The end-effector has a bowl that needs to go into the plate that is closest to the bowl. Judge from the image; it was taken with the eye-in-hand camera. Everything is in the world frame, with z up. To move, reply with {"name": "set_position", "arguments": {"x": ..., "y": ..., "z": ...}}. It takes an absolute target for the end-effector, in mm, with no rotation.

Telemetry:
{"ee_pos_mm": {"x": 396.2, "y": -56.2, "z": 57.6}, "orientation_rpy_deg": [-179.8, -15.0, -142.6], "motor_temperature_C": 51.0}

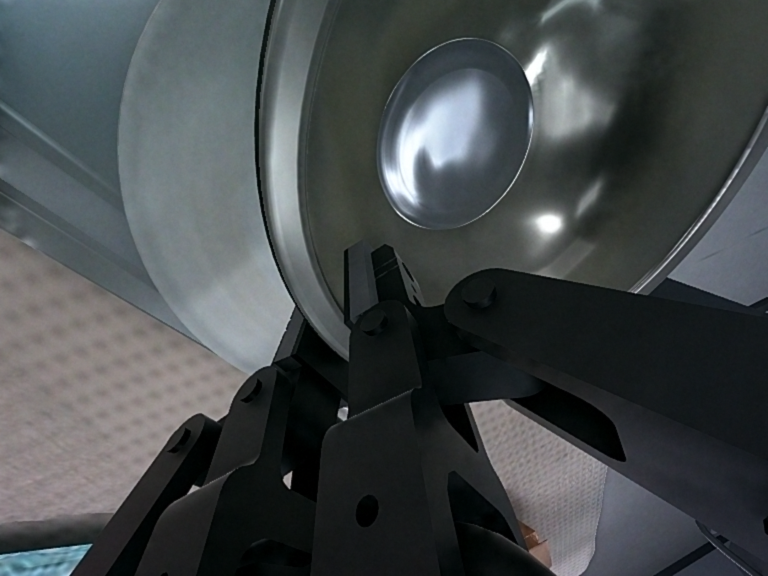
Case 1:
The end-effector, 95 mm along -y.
{"name": "set_position", "arguments": {"x": 396.2, "y": -151.2, "z": 57.6}}
